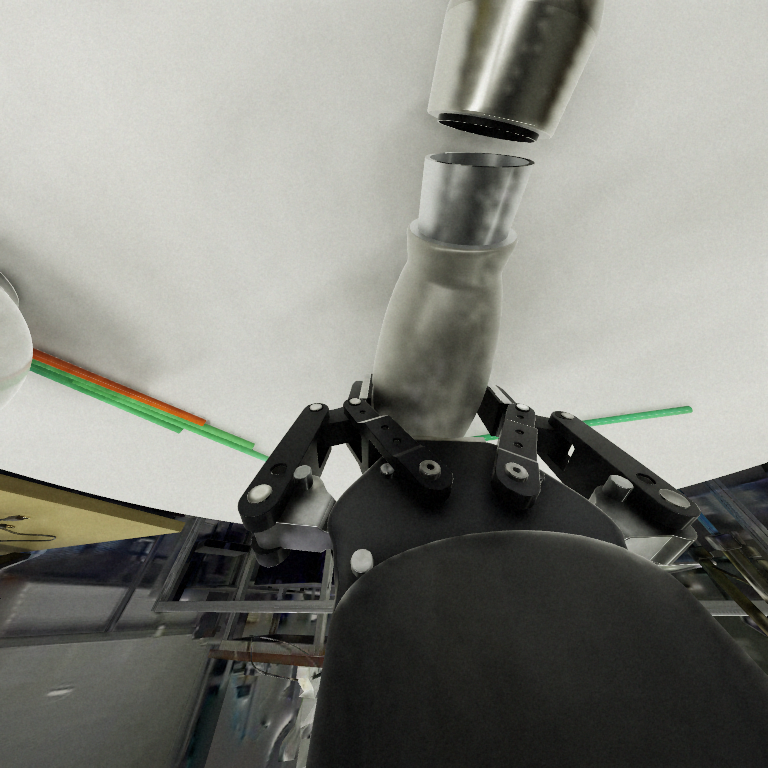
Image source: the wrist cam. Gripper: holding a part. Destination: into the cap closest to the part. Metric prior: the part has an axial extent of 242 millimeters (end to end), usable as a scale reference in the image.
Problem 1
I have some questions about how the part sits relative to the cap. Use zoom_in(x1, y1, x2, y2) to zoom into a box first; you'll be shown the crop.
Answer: zoom_in(220, 40, 650, 470)
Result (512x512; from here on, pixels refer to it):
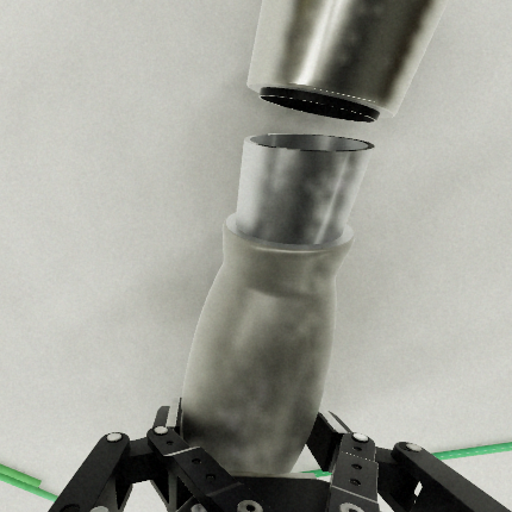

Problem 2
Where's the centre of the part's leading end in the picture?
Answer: [307, 141]

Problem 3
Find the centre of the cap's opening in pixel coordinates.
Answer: [316, 109]

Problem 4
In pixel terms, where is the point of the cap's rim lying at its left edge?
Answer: [260, 97]

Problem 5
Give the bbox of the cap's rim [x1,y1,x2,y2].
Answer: [260, 95, 374, 121]

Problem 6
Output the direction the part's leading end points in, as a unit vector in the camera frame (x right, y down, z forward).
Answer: [0.01, -0.65, -0.76]

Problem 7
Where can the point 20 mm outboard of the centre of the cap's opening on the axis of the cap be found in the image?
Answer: [289, 193]

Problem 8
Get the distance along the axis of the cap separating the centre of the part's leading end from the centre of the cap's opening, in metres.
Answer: 0.0070

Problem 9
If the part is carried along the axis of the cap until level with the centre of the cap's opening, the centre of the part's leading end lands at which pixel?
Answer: [320, 100]

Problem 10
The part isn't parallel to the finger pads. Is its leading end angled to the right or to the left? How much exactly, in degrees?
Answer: 0 degrees

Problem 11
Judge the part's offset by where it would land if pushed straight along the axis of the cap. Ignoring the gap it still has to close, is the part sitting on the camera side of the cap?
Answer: Yes

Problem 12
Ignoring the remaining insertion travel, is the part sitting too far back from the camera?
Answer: No.

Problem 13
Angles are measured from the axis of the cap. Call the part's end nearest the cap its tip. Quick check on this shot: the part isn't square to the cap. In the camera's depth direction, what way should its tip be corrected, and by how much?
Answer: Away from the camera, 6°

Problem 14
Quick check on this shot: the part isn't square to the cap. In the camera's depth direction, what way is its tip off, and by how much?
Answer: Toward the camera, 6°

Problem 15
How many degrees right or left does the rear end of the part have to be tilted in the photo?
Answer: 7° left.

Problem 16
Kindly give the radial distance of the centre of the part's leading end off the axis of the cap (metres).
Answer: 0.0227
